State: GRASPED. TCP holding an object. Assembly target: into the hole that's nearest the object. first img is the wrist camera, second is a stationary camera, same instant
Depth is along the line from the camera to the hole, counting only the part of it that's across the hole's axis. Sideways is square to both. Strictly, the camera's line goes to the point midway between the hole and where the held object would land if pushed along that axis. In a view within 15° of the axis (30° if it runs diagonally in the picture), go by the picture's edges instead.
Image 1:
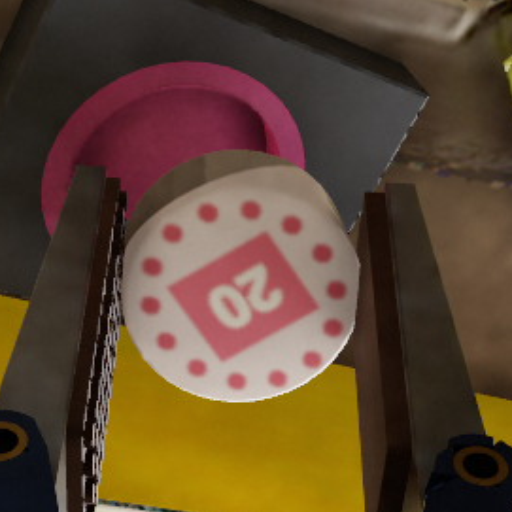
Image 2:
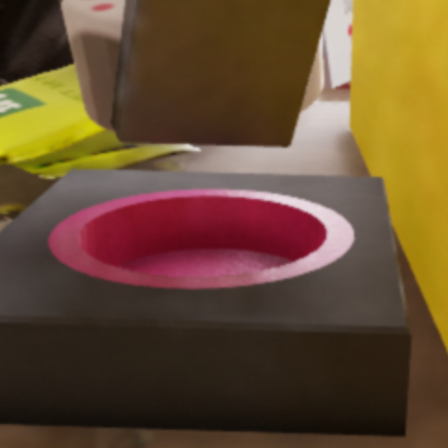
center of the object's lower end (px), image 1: (234, 256)
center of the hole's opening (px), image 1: (175, 186)
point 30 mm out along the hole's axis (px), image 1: (220, 282)
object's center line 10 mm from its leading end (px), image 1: (240, 282)
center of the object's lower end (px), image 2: (205, 88)
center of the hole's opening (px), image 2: (204, 230)
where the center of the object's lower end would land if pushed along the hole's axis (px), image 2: (208, 220)
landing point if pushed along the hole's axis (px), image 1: (203, 194)
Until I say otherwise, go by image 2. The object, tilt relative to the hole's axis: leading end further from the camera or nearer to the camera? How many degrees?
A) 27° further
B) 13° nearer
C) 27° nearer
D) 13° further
D
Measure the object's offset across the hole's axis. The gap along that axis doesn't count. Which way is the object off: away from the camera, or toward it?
away
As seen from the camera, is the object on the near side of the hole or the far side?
far
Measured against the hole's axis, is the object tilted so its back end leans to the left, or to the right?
left
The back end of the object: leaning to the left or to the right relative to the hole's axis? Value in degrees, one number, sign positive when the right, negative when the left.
-6
